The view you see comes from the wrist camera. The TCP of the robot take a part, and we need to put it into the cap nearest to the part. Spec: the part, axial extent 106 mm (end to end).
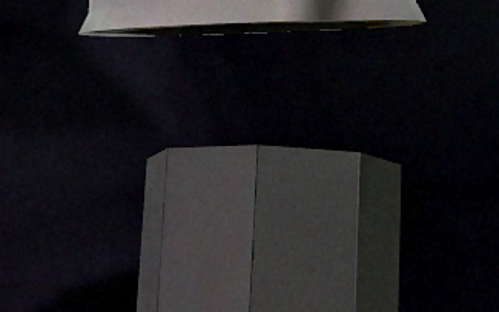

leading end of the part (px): (273, 160)
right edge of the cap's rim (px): (393, 23)
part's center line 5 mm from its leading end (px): (271, 234)
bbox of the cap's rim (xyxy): [115, 21, 390, 34]
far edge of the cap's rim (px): (256, 32)
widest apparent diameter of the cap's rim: 274 px
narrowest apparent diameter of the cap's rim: 10 px
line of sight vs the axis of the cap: 88°
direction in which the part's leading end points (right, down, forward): [0.02, -0.96, 0.27]
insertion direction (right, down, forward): [-0.04, -1.00, 0.08]
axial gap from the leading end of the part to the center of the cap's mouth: 9.0 mm
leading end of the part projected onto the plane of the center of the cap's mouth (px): (269, 28)
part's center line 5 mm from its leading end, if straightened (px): (276, 234)

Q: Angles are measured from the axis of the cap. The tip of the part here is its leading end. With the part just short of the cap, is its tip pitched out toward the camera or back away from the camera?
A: Back away from the camera

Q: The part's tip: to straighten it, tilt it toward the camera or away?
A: Toward, by 11°.

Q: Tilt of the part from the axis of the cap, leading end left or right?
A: right

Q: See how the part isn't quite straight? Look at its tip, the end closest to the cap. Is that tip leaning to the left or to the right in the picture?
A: Right

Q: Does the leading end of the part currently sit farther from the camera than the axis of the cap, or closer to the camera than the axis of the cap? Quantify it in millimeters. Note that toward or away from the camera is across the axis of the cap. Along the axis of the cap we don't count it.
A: Unclear from this view: probably between 5.0 mm closer and 9.0 mm farther. I'd look again from closer, or from another side.

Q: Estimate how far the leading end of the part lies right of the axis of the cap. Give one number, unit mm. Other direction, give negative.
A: 1.0

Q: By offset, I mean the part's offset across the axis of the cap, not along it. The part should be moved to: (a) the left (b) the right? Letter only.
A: a
